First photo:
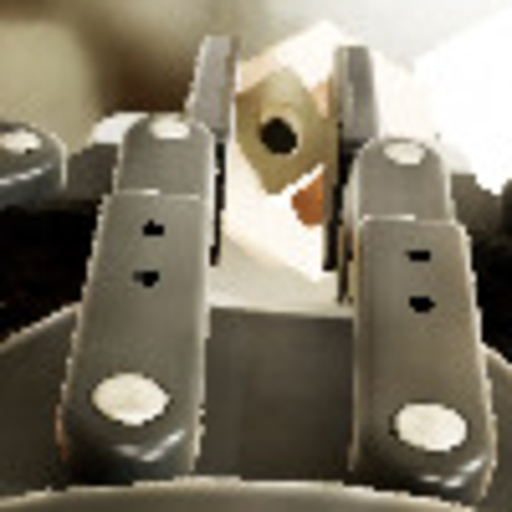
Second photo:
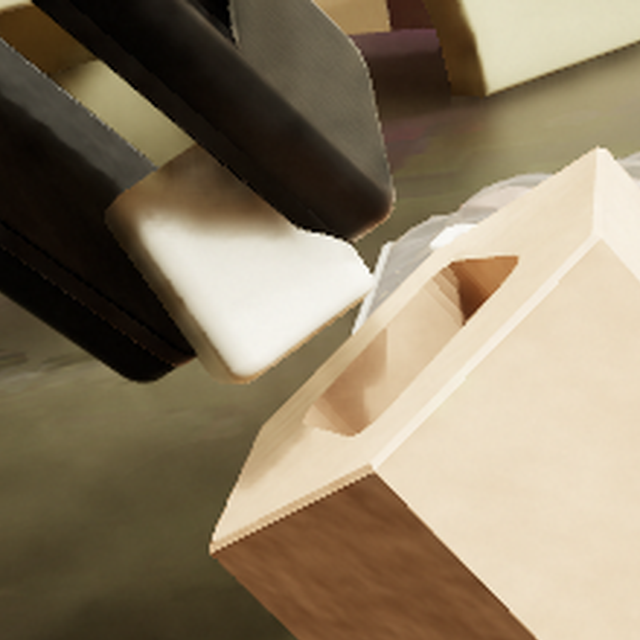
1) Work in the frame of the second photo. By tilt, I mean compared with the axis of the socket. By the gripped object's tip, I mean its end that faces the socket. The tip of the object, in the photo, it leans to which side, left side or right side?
left
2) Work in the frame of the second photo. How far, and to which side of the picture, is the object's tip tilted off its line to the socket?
9° to the left
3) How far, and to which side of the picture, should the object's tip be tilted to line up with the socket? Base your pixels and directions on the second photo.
9° to the right
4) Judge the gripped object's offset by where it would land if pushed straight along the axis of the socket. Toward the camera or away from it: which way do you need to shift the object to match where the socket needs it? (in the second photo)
Toward
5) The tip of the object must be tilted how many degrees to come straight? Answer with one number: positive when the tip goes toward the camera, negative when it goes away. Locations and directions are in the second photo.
-4°
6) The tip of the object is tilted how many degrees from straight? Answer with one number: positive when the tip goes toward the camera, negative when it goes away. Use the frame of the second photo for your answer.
+4°
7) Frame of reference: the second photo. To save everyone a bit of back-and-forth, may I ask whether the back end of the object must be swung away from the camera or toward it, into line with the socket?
Toward
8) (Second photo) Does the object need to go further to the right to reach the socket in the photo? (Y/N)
Y
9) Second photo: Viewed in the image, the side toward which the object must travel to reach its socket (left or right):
Right
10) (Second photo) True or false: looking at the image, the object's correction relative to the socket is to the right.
True
